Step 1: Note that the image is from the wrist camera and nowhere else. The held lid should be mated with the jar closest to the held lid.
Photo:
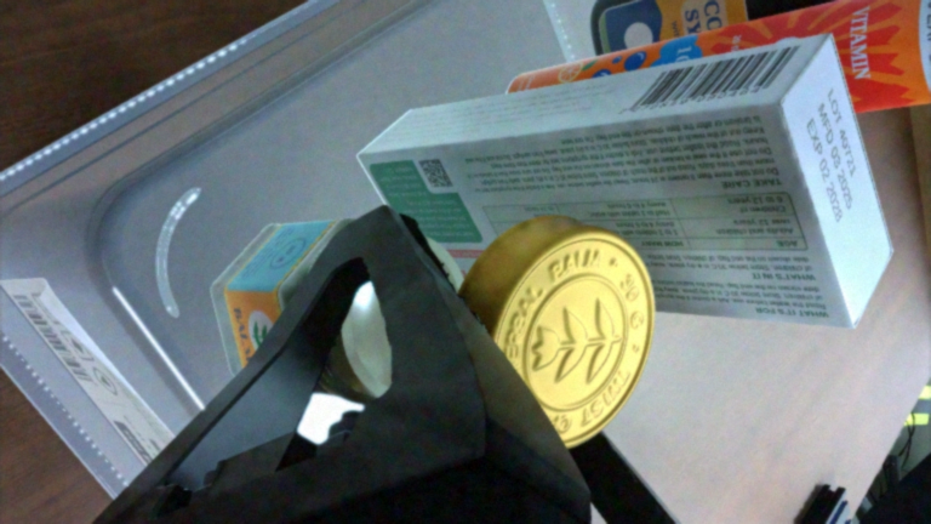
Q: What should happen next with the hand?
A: Swing the held lid's rear end 13° up in the image and 7° farther from the camera, pivoting on its leading end. Shift the held lid 0.8 mm farther from the camera. Then push it straight on.
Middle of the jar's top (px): [410, 317]
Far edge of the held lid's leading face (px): [613, 334]
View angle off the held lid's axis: 45°
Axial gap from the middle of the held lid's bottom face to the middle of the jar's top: 35.6 mm
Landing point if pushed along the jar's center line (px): [407, 317]
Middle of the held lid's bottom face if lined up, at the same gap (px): [540, 326]
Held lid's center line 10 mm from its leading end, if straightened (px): [583, 329]
